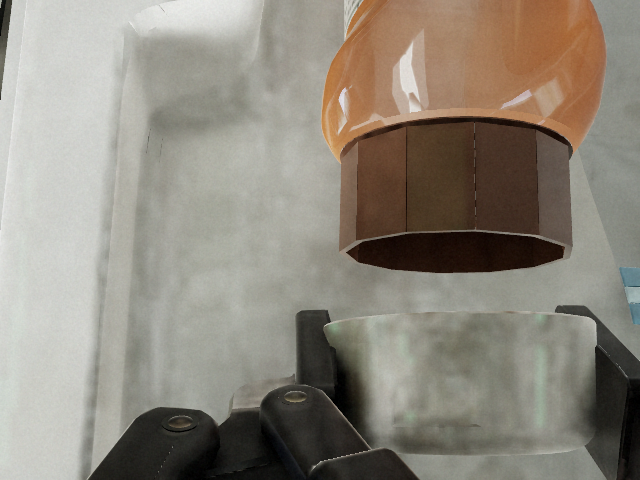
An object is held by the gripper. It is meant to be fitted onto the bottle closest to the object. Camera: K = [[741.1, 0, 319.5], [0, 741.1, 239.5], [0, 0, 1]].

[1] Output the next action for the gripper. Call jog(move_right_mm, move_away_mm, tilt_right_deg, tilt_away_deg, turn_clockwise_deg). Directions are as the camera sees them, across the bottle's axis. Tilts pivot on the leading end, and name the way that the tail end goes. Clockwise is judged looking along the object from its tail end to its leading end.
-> jog(-0.3, -0.2, -2, 0, 0)

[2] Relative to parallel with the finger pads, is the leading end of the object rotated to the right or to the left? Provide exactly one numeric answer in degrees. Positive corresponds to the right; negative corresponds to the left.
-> +1
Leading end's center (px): (455, 325)
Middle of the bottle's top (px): (453, 255)
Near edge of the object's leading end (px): (455, 310)
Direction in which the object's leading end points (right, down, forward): [0.00, -0.98, 0.20]
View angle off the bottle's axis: 80°
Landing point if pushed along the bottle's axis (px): (454, 256)
